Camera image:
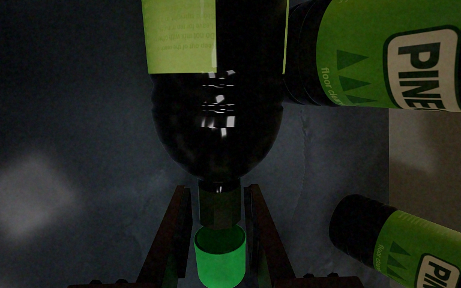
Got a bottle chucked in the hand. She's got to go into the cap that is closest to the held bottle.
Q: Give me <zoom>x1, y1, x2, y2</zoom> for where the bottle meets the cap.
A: <zoom>130, 58, 360, 288</zoom>
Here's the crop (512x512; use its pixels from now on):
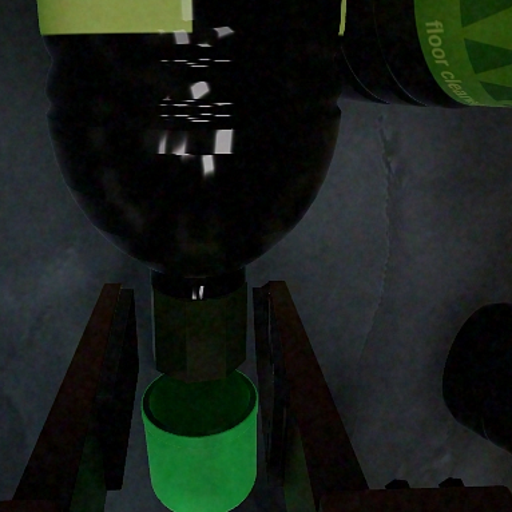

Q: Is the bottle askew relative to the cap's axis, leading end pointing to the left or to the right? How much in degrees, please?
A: 2 degrees left

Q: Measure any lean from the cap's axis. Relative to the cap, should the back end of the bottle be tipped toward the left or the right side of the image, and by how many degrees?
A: Toward the left side, 2 degrees

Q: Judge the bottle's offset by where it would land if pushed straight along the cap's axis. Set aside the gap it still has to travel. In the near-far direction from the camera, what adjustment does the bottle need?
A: Move it nearer the camera.

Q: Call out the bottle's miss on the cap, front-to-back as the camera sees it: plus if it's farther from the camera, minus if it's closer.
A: +3.4 mm

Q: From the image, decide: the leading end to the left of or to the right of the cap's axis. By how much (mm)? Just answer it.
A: 0.4 mm right

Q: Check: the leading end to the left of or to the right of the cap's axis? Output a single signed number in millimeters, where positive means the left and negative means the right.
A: -0.4

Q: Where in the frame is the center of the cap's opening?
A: (199, 396)

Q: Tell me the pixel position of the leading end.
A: (198, 354)

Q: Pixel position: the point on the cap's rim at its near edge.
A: (201, 432)

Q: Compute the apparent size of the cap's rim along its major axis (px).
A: 102

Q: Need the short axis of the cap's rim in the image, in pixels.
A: 64

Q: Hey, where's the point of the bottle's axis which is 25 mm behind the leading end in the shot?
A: (197, 266)

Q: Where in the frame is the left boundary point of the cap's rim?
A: (148, 400)

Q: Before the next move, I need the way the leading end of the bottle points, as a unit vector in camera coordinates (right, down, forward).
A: [0.00, 0.97, 0.26]

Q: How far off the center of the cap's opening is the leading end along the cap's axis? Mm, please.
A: 10.2 mm

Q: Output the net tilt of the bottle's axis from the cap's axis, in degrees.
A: 2
